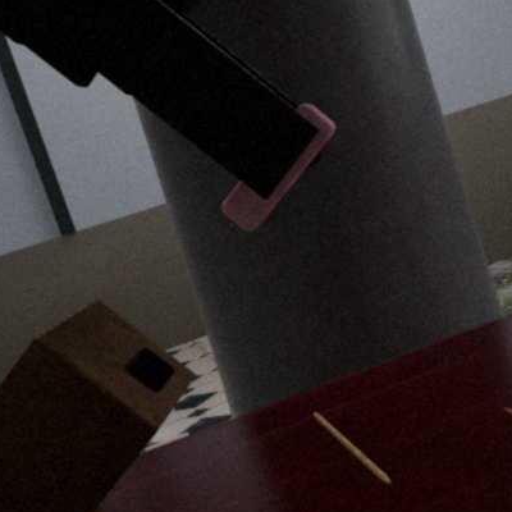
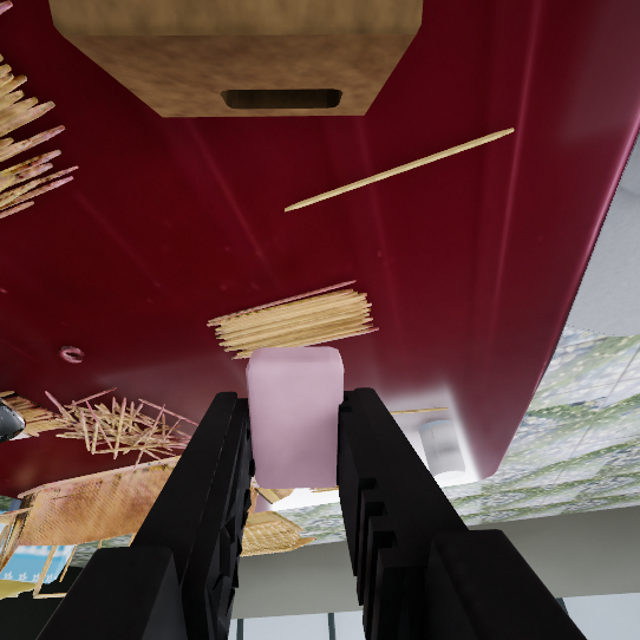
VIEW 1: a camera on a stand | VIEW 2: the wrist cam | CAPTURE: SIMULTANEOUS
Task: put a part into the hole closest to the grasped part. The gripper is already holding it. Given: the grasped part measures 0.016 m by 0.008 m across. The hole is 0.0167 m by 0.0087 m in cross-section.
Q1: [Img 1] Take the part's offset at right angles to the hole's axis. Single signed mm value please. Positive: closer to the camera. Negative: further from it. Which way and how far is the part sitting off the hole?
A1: -0.9
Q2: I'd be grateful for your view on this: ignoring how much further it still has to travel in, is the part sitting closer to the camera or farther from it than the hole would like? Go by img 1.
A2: farther
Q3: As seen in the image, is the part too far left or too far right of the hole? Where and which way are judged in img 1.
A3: Too far left
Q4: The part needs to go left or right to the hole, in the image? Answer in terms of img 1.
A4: Right
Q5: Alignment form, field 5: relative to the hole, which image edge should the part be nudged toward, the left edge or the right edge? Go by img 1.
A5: Right edge
